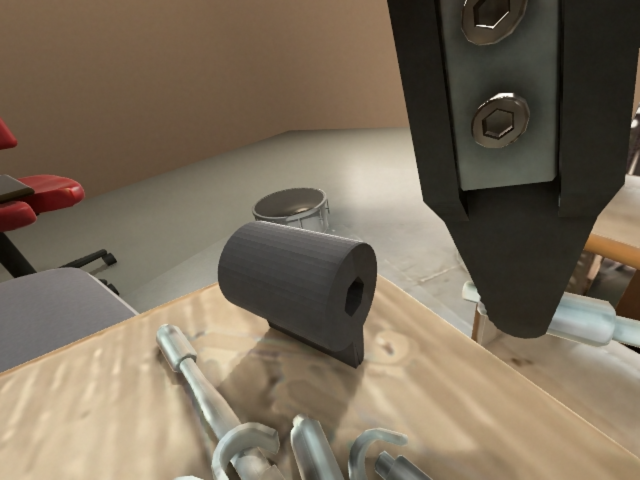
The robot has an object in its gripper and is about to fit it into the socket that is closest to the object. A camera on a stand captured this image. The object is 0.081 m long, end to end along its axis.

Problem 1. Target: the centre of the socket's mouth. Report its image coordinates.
(354, 296)

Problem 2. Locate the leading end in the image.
(463, 289)

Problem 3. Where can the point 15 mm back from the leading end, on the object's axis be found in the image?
(547, 310)

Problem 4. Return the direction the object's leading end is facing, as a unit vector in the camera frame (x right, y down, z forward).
[-0.81, -0.17, 0.56]

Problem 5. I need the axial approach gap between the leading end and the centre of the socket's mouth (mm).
25.4

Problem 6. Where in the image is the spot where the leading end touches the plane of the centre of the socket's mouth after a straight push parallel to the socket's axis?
(361, 263)

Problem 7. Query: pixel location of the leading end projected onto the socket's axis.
(454, 329)
